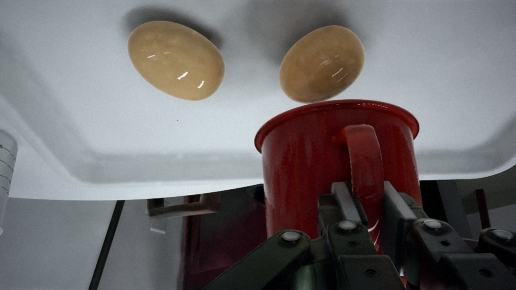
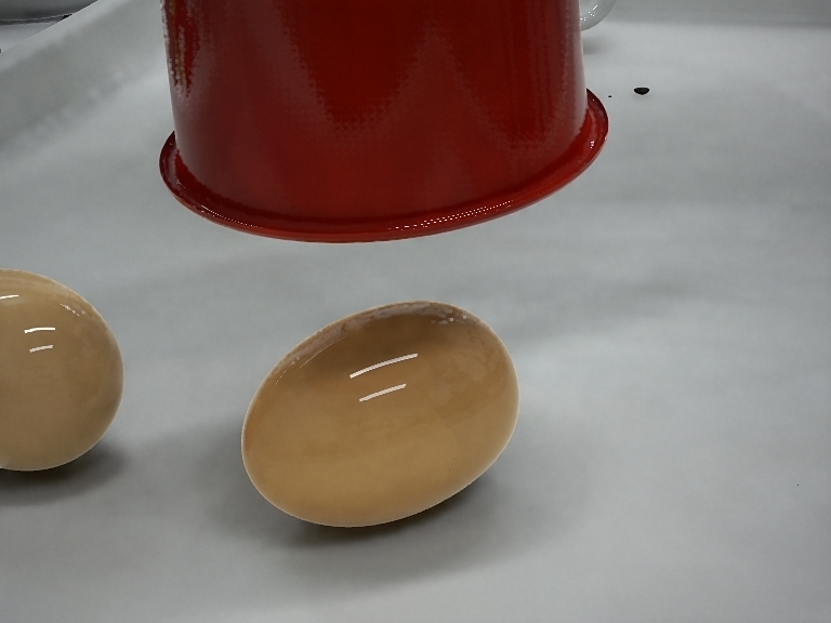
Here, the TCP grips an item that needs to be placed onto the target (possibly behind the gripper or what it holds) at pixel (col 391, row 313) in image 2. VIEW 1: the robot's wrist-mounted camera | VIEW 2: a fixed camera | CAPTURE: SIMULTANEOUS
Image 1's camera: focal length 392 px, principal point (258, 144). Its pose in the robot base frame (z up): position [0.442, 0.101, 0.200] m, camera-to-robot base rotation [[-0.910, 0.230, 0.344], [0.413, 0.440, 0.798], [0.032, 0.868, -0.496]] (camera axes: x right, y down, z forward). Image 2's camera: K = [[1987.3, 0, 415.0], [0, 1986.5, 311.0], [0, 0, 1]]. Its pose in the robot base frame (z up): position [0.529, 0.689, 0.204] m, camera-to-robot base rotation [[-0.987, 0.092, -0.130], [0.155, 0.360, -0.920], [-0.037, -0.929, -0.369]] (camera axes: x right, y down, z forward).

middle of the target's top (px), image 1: (327, 91)
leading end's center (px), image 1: (333, 135)
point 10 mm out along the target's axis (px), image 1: (329, 104)
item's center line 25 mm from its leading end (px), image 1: (337, 176)
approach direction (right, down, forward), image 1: [-0.03, -0.87, 0.50]
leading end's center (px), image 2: (383, 149)
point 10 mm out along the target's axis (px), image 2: (389, 269)
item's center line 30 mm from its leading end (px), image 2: (370, 12)
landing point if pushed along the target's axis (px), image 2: (390, 306)
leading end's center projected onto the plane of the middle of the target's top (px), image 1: (325, 87)
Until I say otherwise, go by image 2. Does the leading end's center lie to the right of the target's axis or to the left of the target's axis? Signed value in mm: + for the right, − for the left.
-0.2
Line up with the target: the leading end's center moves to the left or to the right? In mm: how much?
right, 0.2 mm
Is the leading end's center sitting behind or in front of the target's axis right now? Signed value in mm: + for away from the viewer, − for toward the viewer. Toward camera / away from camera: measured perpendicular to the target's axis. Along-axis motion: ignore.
+4.1
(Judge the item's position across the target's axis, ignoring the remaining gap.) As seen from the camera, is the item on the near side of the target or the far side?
far
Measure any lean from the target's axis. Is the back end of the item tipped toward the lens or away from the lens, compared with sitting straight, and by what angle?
Toward the lens, 6.9°
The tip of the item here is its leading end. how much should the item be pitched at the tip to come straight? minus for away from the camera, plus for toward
+6.9°
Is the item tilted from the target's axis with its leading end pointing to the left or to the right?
right
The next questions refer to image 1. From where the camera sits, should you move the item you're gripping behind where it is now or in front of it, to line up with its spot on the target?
Behind
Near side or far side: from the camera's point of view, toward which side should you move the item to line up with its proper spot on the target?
Far side
